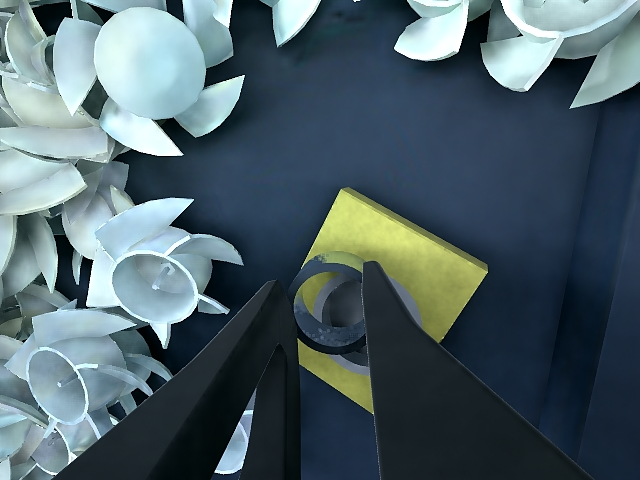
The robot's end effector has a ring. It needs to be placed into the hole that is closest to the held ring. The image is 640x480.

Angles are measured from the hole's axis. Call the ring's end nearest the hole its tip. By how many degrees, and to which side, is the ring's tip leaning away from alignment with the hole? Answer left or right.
11 degrees, left

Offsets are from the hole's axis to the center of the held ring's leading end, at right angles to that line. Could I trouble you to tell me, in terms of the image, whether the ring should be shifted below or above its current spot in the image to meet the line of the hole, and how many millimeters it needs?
Below, 9.1 mm

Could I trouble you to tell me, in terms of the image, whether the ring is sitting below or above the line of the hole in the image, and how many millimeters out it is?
Above, 9.1 mm

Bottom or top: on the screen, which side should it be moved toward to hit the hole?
bottom

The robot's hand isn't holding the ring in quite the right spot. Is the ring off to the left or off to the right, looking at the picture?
It's off to the left.

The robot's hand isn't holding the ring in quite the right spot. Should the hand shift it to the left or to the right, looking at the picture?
It should shift it to the right.

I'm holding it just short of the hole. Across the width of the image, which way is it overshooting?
To the left.
